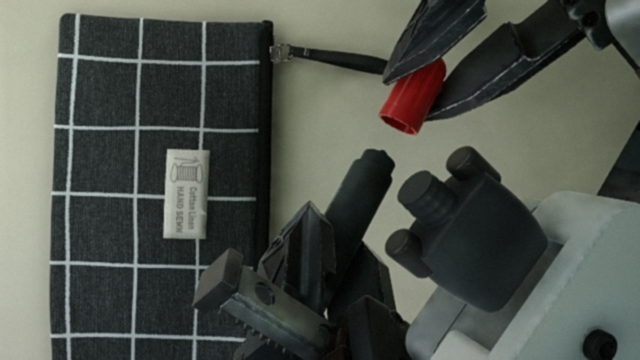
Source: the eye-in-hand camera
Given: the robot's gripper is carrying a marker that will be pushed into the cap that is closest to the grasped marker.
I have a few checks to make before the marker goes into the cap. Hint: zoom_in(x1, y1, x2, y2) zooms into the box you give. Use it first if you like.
zoom_in(290, 50, 500, 260)
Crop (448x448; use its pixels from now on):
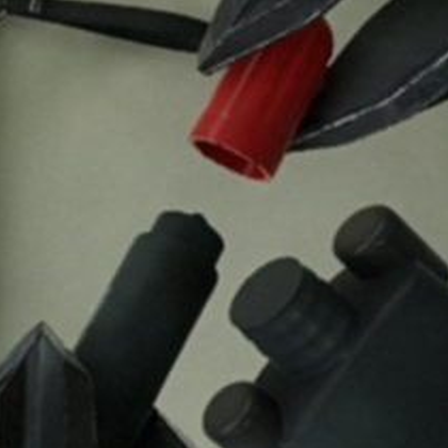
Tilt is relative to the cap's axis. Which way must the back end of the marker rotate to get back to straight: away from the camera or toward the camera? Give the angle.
Away from the camera, 20.4°
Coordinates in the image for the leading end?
(200, 214)
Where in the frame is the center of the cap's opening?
(229, 159)
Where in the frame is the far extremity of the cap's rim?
(225, 167)
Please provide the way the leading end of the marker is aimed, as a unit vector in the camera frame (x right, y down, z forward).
[0.47, -0.79, 0.39]
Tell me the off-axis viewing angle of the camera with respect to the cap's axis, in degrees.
77.4
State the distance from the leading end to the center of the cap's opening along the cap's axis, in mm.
12.8
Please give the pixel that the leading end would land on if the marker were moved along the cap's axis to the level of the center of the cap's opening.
(229, 160)
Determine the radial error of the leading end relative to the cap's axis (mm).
0.7
